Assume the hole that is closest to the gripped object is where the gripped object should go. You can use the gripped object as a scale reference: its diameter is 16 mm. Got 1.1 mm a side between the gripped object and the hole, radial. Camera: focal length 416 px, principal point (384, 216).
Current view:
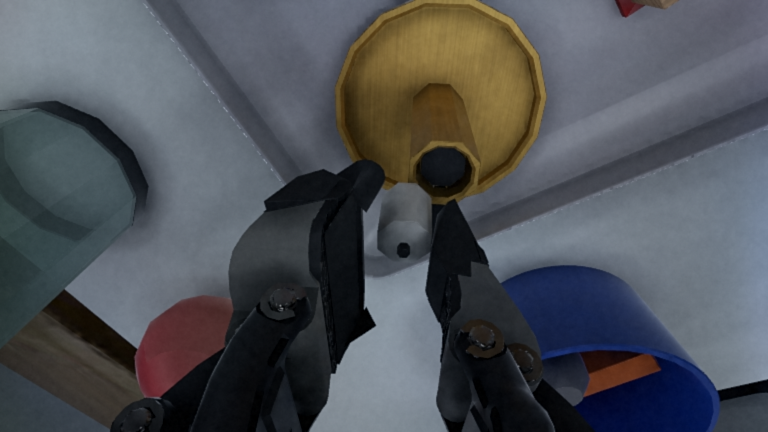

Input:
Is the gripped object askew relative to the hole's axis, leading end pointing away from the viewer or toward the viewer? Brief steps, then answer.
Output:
Leading end at (406, 200)
20 mm back along its center line: (404, 238)
If it were straight, that would be at (404, 233)
The difference has a component of 4.7 px away from the viewer
At about 2.75 px/mm, that's 4.7 / 2.75 = 1.7 mm
Its rear end leans asin(1.7 / 20) = 5° that way, so its leading end points toward the viewer
Final answer: Toward

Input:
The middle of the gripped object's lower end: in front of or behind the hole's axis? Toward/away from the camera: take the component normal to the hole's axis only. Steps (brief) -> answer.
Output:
Leading end at (406, 200), hole at (443, 174)
Gap along the axis ≈ 1.6 mm
Pushed straight in, it lands at (407, 197)
Its miss has a component of 22.4 px away from the viewer
Scale that way ≈ 2.64 px/mm
Offset = 22.4 / 2.64 = 8.5 mm
Final answer: Behind

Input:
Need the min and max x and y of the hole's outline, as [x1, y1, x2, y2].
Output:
[414, 147, 473, 200]

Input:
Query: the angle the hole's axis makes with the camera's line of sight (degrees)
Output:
27

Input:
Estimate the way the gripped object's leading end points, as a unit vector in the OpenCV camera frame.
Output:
[0.08, -0.60, 0.79]

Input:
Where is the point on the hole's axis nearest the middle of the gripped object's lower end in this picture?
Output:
(443, 176)
